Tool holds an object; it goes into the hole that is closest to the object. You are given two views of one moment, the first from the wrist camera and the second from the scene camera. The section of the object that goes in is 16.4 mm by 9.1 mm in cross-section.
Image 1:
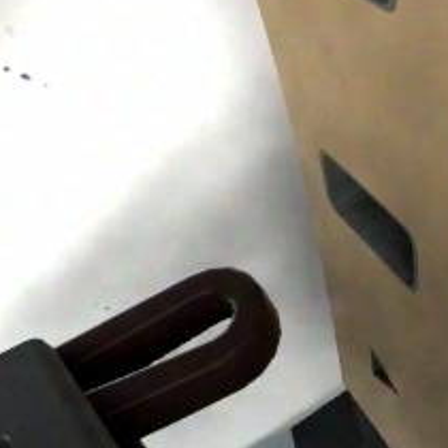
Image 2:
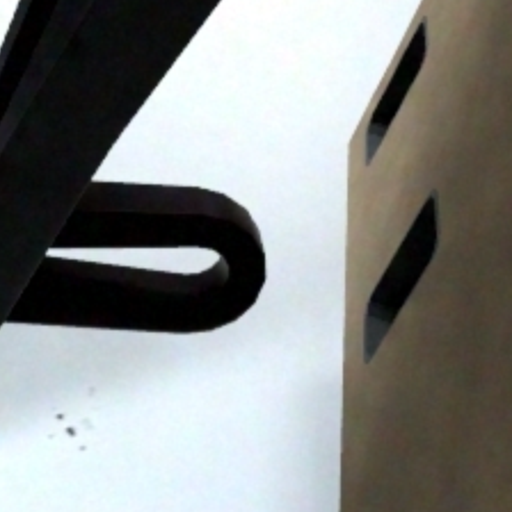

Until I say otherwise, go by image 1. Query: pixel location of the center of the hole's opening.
[368, 219]

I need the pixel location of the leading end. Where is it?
[271, 300]

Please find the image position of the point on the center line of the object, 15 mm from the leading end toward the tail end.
[171, 353]

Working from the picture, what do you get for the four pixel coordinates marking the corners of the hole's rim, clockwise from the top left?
[320, 149], [412, 236], [413, 293], [331, 206]

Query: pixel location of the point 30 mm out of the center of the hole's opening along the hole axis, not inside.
[167, 344]

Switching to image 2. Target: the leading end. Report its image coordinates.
[263, 265]

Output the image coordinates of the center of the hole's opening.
[399, 277]

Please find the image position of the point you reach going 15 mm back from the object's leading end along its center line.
[130, 257]

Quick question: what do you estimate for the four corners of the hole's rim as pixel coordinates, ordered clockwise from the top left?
[433, 188], [437, 248], [366, 364], [366, 303]

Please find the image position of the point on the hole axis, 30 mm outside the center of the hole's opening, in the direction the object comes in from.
[148, 199]

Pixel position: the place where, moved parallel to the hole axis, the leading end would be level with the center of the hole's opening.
[397, 307]

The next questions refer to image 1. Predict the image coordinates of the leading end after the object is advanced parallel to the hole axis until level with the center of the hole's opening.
[367, 239]

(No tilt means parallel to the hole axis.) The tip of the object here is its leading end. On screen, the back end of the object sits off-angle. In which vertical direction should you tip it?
Down

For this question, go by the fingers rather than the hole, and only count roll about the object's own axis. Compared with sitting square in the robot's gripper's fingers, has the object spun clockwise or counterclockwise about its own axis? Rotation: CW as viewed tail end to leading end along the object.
counterclockwise

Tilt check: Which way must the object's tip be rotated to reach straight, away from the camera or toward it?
The tip must be rotated 14° away from the camera.

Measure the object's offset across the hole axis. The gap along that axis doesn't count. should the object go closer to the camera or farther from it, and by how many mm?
closer to the camera, 4.2 mm

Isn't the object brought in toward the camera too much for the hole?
No

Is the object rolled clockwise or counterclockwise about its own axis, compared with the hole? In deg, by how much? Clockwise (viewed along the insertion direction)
7° counterclockwise
